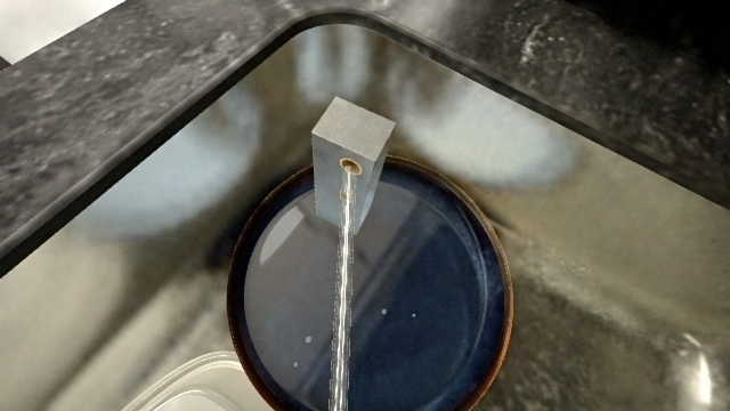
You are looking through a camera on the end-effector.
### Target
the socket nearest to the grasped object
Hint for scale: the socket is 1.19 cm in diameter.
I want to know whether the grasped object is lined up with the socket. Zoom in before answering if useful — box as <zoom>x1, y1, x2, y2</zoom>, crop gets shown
<zoom>290, 140, 410, 260</zoom>
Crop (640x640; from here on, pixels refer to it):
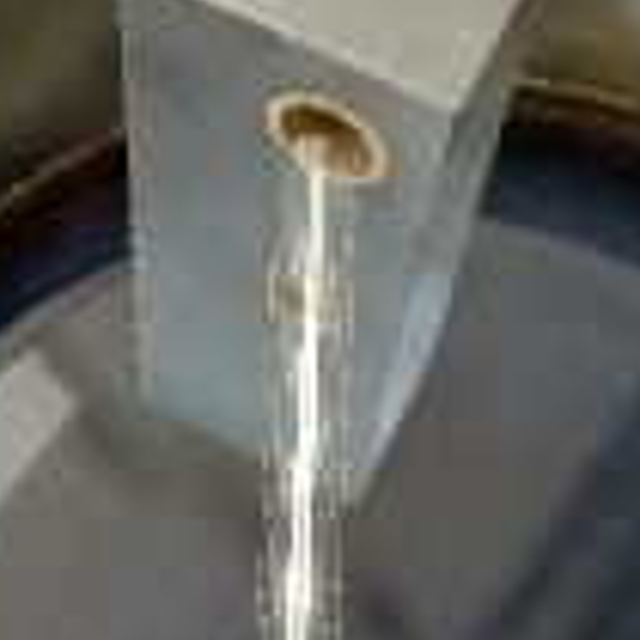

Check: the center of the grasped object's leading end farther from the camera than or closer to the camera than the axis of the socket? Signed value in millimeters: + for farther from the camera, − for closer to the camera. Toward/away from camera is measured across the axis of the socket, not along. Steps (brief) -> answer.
Leading end at (319, 152), socket at (326, 141)
Gap along the axis ≈ 1.9 mm
Pushed straight in, it lands at (327, 139)
Its miss has a component of 2.0 px closer to the camera
Scale that way ≈ 4.69 px/mm
Offset = 2.0 / 4.69 = 0.4 mm
Answer: -0.4

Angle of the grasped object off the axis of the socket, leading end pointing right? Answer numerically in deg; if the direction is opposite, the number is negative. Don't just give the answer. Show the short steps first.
Leading end at (319, 152)
50 mm back along its center line: (298, 602)
If it were straight, that would be at (88, 550)
The difference has a component of 205.9 px right
At about 10.59 px/mm, that's 205.9 / 10.59 = 19.4 mm
Its tail end leans asin(19.4 / 50) = 23° that way, so its leading end points left
Answer: -23
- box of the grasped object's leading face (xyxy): [282, 132, 356, 172]
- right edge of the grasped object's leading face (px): (354, 159)
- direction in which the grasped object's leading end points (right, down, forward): [0.02, -0.90, 0.44]
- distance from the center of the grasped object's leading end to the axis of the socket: 0.4 mm
